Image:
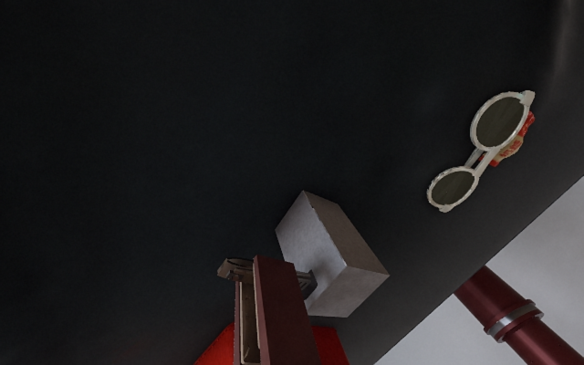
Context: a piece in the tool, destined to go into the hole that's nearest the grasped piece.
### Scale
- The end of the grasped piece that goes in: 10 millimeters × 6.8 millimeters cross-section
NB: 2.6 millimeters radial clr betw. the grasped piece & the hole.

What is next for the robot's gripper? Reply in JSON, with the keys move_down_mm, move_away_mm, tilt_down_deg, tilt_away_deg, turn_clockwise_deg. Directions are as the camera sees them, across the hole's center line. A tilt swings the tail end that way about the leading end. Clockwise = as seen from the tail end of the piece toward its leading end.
{"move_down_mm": 1.6, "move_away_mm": 1.6, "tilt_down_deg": 0, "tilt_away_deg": 0, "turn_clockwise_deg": -6}
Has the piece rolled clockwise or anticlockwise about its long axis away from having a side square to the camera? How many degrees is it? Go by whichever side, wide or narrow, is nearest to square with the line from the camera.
36° anticlockwise
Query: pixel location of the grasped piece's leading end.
(306, 281)
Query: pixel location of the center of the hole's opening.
(307, 284)
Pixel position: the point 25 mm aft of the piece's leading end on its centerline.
(272, 276)
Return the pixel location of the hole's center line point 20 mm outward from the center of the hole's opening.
(281, 281)
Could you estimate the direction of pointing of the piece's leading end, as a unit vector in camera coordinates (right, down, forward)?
[0.80, 0.33, 0.50]
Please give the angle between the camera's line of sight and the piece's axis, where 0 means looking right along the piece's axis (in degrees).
51
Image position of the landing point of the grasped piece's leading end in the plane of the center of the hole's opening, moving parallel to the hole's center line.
(309, 282)
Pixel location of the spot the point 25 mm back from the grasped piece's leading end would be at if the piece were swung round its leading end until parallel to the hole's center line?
(272, 276)
